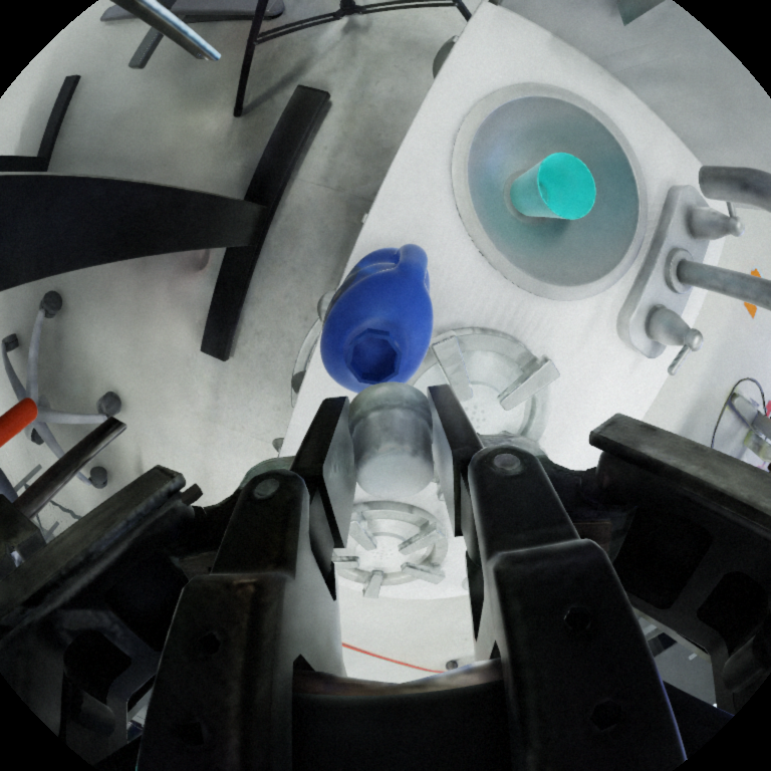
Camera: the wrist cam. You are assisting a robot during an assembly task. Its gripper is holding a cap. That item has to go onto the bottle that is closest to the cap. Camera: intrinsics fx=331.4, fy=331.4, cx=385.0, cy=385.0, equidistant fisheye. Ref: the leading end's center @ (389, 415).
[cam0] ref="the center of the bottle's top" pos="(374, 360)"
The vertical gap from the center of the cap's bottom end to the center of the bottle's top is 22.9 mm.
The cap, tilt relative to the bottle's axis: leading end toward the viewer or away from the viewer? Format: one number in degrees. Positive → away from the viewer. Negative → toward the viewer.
-10

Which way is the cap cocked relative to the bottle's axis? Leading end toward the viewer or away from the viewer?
toward

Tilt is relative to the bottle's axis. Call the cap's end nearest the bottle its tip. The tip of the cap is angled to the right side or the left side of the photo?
It is angled to the left side.

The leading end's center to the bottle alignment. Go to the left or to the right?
left

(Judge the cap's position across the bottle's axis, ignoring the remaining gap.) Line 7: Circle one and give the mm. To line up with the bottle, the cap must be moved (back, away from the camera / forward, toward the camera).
Forward, toward the camera, 8.8 mm
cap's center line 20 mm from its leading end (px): (394, 467)
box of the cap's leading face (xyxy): [347, 380, 431, 445]
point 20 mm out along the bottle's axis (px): (372, 383)
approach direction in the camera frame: [-0.01, -0.41, 0.91]
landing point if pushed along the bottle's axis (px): (388, 383)
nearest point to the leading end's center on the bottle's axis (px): (371, 387)
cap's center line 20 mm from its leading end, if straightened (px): (391, 456)
